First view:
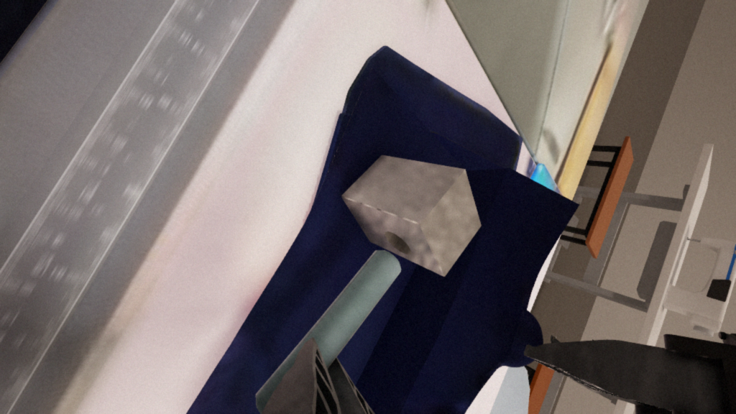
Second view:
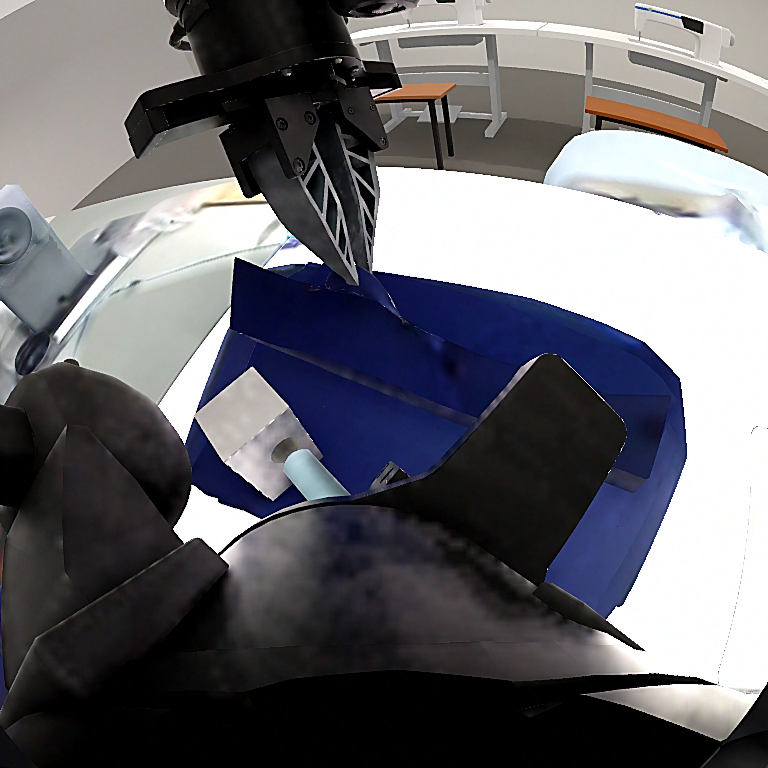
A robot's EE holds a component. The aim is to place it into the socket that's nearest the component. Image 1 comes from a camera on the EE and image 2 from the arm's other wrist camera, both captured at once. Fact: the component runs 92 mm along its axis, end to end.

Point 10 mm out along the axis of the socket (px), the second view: (295, 462)
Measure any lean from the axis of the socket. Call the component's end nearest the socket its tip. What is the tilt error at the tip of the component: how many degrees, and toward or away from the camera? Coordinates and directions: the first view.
2° away from the camera
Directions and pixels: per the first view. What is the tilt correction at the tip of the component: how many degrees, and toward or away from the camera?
2° toward the camera
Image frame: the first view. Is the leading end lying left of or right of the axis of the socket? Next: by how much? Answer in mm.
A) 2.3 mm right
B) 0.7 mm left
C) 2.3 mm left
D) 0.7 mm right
A
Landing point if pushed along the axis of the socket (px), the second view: (285, 447)
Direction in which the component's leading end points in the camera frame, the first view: [0.62, -0.68, 0.39]
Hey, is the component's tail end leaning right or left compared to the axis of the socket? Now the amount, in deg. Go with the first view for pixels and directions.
Right, 1 deg
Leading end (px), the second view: (294, 458)
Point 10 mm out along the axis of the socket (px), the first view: (386, 256)
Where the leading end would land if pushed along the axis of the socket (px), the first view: (401, 245)
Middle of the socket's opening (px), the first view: (397, 243)
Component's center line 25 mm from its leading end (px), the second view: (322, 490)
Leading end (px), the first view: (390, 257)
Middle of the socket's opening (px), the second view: (285, 450)
